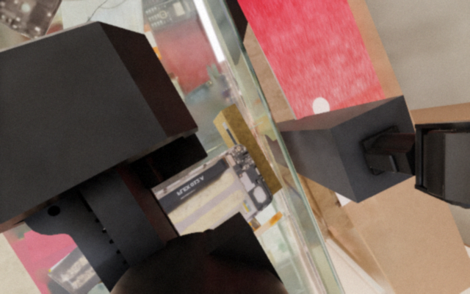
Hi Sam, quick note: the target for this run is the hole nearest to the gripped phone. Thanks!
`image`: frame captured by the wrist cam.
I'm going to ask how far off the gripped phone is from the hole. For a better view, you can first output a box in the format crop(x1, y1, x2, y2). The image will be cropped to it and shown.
crop(130, 20, 390, 280)
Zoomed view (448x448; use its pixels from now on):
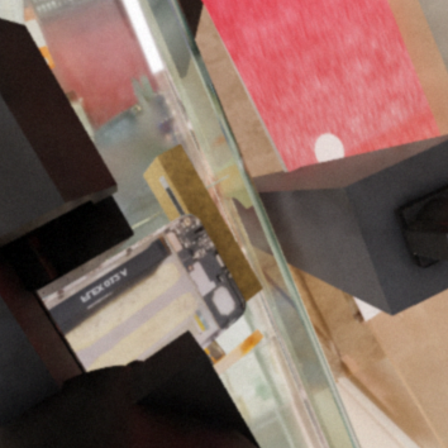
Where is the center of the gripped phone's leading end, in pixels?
[220, 259]
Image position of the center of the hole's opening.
[192, 230]
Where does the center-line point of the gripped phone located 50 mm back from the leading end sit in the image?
[150, 312]
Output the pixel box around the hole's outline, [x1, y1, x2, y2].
[165, 186, 219, 273]
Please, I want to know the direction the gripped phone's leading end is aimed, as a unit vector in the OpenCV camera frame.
[0.79, -0.49, 0.37]
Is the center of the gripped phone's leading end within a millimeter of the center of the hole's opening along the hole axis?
no
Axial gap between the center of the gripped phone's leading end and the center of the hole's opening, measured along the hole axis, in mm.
7.6 mm
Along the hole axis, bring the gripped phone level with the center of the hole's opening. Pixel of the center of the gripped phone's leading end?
[230, 252]
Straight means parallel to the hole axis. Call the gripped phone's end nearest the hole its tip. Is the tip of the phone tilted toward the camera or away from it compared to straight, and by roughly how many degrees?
Away from the camera, 5.0°
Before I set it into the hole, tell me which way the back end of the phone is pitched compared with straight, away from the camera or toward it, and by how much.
Toward the camera by 5.0°
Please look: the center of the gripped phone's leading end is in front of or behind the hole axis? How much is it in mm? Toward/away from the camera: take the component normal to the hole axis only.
Hard to tell from this view: somewhere between 48.0 mm in front and 35.0 mm in front. I'd look again from closer, or from another side.
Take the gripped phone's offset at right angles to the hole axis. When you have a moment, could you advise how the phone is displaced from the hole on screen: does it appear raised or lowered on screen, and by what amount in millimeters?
Lowered, 26.0 mm
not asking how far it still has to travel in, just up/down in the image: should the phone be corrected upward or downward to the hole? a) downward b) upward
b
